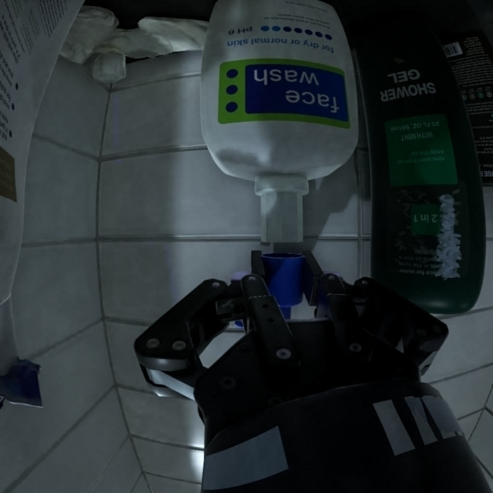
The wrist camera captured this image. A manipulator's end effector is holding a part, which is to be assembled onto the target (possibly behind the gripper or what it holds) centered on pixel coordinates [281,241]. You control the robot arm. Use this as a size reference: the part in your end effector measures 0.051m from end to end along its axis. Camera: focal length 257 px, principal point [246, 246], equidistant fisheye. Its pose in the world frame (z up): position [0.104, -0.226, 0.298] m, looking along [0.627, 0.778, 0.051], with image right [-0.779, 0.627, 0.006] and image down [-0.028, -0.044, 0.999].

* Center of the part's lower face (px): [282, 255]
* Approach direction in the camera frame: [-0.01, -1.00, -0.05]
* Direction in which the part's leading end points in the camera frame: [0.00, -1.00, -0.08]
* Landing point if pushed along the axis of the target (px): [282, 240]
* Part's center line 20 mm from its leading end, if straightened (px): [282, 285]
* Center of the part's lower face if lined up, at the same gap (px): [281, 257]
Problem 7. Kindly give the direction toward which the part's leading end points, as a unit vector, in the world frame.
[-0.03, -0.02, -1.00]
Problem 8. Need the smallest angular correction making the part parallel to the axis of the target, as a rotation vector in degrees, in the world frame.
[1, -1, 0]
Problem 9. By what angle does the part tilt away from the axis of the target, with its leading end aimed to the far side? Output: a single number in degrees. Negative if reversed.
-1.6
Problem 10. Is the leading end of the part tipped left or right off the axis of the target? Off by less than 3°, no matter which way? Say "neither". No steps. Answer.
neither
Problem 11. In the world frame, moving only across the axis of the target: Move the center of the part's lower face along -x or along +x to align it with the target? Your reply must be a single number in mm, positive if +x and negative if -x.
-6.6
